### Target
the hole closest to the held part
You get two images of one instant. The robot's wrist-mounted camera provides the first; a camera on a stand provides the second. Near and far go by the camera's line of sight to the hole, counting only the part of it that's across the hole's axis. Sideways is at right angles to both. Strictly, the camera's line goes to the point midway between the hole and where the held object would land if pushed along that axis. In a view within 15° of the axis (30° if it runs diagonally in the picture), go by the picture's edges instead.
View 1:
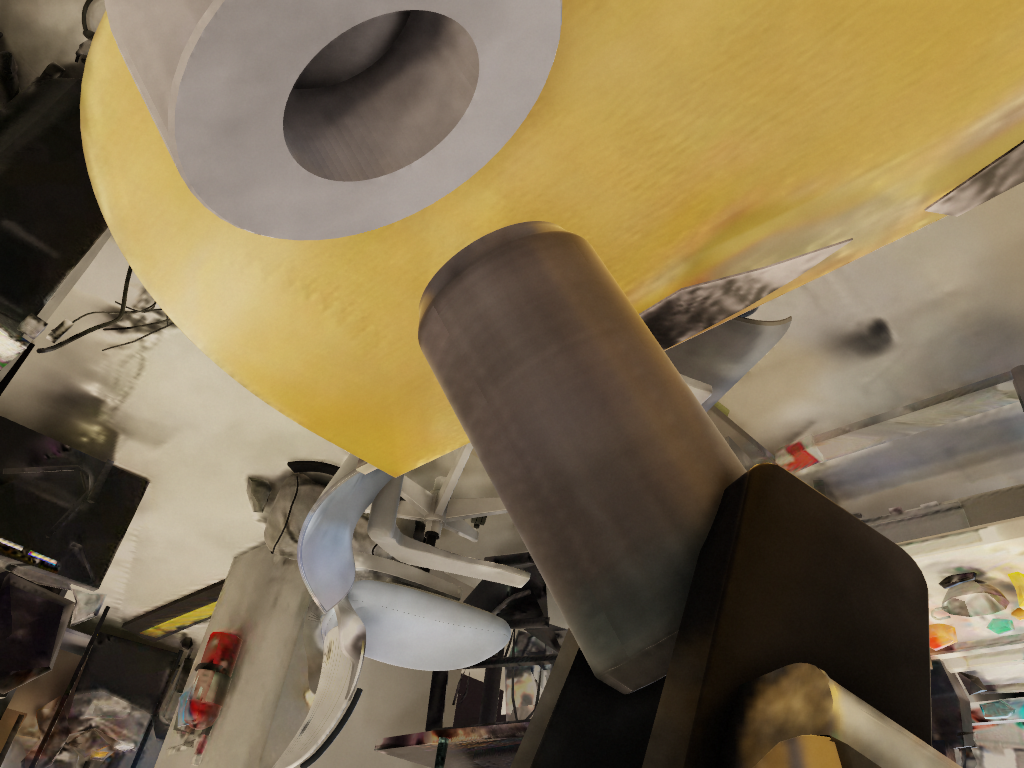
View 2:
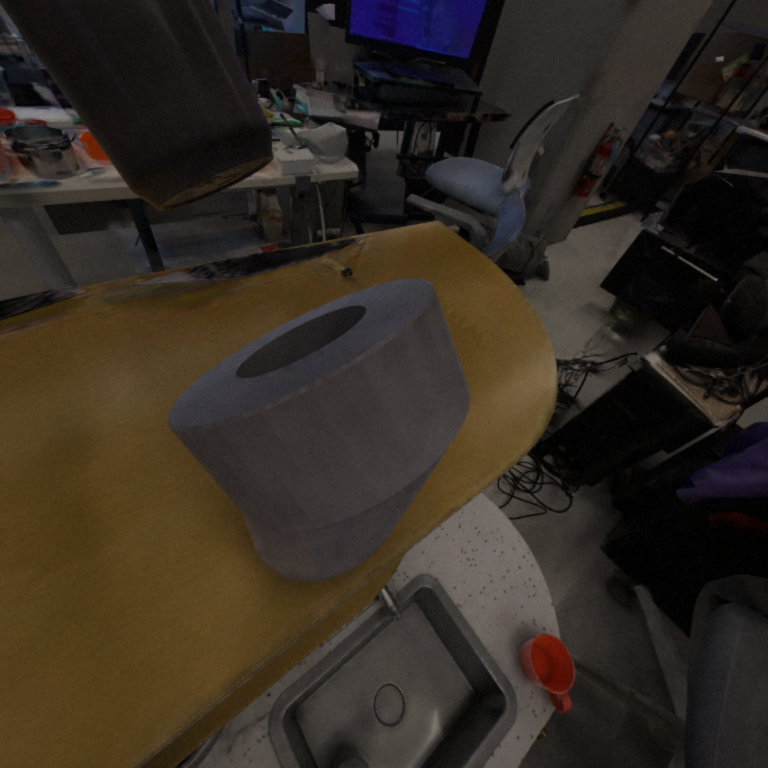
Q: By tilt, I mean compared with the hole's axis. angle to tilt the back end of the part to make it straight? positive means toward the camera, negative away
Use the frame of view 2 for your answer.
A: -5°
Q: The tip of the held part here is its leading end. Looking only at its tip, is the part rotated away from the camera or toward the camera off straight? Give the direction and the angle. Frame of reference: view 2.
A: Away from the camera, 5°
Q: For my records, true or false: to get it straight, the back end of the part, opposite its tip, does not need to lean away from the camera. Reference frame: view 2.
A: False
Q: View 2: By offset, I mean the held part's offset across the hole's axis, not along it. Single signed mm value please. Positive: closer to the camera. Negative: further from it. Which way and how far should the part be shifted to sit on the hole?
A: 2.1
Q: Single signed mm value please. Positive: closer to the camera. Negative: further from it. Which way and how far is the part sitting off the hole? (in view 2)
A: -2.1
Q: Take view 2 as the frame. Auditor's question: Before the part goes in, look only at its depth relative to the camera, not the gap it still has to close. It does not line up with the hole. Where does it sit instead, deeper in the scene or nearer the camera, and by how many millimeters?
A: Deeper in the scene, 2.1 mm
